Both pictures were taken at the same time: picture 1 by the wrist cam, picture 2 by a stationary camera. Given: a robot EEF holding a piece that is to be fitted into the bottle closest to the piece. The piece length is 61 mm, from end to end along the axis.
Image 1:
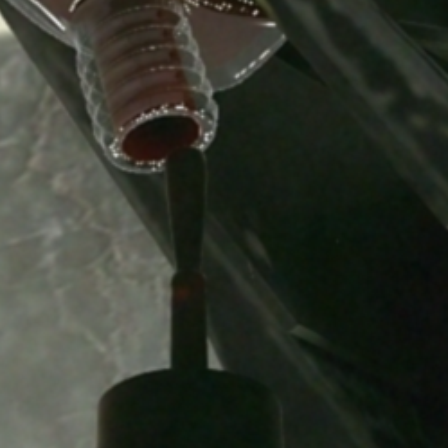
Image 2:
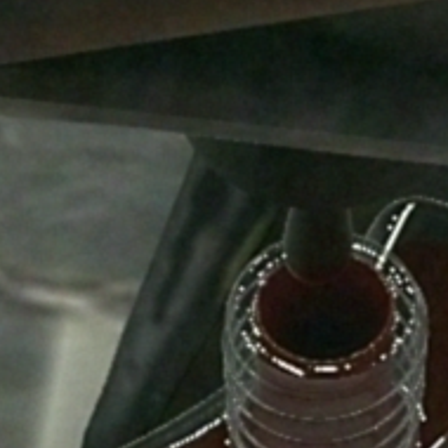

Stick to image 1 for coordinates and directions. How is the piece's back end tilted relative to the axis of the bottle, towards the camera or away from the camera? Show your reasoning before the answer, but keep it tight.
If it were straight, the piece would be seen about 58° from end-on
It's seen about 56° from end-on
Its back end leans 58 - 56 = 2° towards the camera, so its leading end points away from the camera
=> Towards

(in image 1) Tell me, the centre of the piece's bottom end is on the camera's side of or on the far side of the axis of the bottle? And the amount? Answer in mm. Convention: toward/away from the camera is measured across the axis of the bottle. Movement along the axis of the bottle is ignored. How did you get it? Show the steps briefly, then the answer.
Image 1: leading end at [185, 153], bottle at [161, 139]
Image 2: leading end at [317, 257], bottle at [324, 305]
Let g be the gap along the axis, d the offset away from image 1's camera, and s the offset to the right in image 1
s ≈ 1.9 mm
In image 1 it looks 1.8 mm out along the axis: 0.84 g + 0.54 d = 1.8
In image 2 it looks -0.5 mm across the axis (right is positive): 0.97 d - 0.25 s = -0.5
Solving: g = 2.2 mm, d = 0.0 mm
=> 0.0 mm

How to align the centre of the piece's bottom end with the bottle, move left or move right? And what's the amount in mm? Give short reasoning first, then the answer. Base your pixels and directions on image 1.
Leading end at [185, 153], bottle at [161, 139]
Gap along the axis ≈ 2.2 mm
Pushed straight in, it lands at [180, 133]
Its miss has a component of 20.1 px right
Scale that way ≈ 10.7 px/mm
Offset = 20.1 / 10.7 = 1.9 mm
=> Left, 1.9 mm

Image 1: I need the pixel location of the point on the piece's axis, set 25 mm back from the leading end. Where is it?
[187, 409]

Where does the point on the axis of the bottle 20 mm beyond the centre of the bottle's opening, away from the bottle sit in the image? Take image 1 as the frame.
[210, 332]

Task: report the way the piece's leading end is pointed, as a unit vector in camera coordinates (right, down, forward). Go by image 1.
[0.02, -0.76, 0.65]

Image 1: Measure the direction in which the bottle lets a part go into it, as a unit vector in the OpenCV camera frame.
[-0.20, -0.76, 0.62]

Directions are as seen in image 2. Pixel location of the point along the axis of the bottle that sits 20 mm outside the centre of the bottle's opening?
[334, 90]

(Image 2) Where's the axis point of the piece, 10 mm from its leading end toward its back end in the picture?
[320, 189]

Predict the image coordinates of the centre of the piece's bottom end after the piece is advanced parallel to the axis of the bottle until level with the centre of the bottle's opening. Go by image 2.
[316, 279]

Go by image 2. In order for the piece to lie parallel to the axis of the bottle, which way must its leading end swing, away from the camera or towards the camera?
Towards

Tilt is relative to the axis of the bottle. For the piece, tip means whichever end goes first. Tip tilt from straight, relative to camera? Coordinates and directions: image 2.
13° away from the camera.
